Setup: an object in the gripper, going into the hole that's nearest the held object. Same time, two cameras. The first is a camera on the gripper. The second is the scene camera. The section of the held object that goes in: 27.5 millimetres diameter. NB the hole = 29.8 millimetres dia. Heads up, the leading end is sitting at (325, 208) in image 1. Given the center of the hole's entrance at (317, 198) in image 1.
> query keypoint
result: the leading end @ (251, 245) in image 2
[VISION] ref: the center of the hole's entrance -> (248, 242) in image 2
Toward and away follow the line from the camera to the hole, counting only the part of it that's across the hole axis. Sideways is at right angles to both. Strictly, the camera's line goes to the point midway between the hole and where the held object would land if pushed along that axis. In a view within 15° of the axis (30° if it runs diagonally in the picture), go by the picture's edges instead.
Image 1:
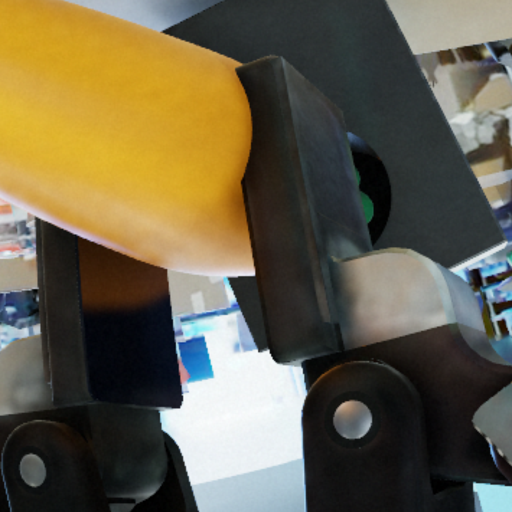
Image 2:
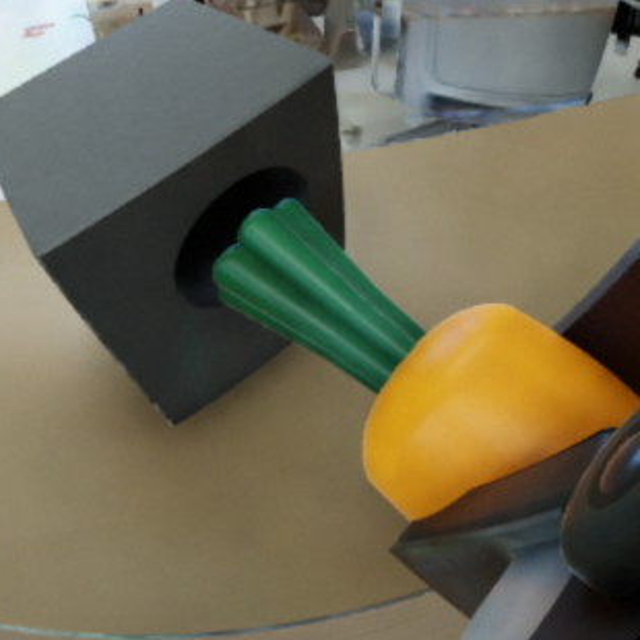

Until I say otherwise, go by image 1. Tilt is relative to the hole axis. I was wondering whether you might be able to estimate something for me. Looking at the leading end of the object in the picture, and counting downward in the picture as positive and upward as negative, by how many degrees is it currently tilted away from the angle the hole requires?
+2°

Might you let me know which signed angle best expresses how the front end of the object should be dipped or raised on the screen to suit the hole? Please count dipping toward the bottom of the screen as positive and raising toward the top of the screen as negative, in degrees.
-2°

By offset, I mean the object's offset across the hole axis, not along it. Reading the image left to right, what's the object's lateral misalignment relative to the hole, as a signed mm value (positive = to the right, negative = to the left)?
+2.3 mm

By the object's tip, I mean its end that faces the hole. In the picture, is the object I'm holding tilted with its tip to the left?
No

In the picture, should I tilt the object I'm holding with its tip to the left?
Yes

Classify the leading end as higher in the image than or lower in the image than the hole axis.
lower

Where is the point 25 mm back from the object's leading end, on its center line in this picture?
(278, 192)

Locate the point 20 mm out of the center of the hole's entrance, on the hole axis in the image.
(294, 188)

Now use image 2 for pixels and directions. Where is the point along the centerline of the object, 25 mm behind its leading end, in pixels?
(369, 338)

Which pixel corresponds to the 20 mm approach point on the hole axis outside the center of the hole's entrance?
(326, 315)

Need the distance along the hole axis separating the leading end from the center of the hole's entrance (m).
0.0032

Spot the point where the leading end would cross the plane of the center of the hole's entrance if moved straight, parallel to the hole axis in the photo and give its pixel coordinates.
(240, 235)

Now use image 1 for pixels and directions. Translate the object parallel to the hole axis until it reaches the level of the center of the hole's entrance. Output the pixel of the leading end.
(328, 210)
